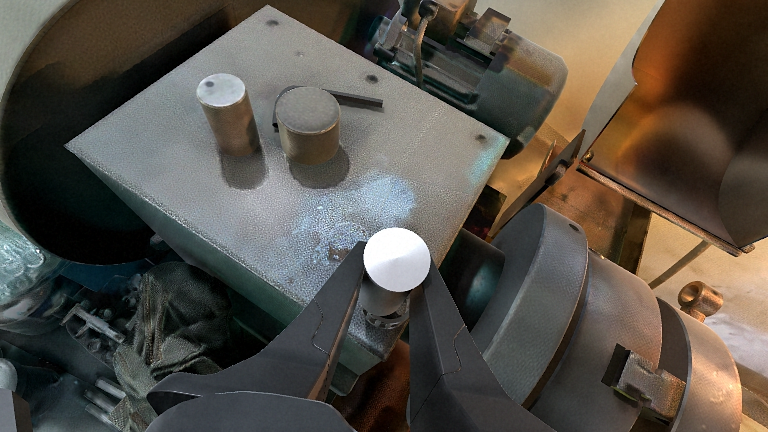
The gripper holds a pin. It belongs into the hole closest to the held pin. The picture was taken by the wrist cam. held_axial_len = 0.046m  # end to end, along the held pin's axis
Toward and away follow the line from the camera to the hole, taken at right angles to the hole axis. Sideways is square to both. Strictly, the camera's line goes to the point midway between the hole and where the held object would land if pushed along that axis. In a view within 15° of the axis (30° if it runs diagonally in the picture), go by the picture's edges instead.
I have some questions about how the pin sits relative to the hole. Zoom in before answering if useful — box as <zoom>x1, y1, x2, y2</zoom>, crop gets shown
<zoom>330, 230, 440, 340</zoom>
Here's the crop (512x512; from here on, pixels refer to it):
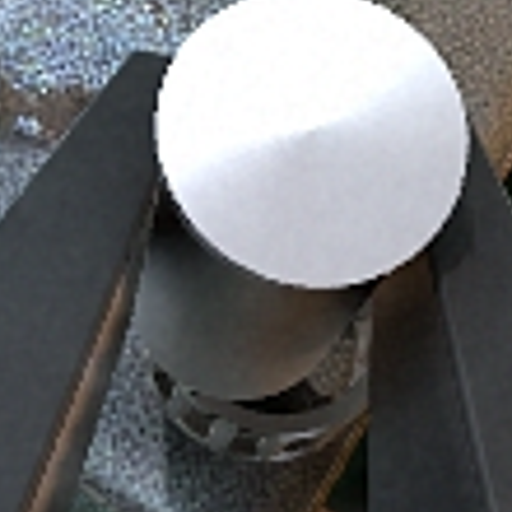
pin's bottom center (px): (236,293)
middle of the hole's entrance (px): (278,307)
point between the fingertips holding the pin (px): (272,116)
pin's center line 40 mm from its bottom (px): (301,155)
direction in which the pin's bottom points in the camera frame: [-0.12, 0.44, 0.89]
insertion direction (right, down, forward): [-0.14, 0.45, 0.88]
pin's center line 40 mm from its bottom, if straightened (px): (310,149)
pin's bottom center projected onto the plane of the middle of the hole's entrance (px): (227,310)
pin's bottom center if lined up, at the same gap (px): (289,290)
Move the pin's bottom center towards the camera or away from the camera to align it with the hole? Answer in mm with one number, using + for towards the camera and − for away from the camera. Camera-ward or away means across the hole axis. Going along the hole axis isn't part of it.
-2.8
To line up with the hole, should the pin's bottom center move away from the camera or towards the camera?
away
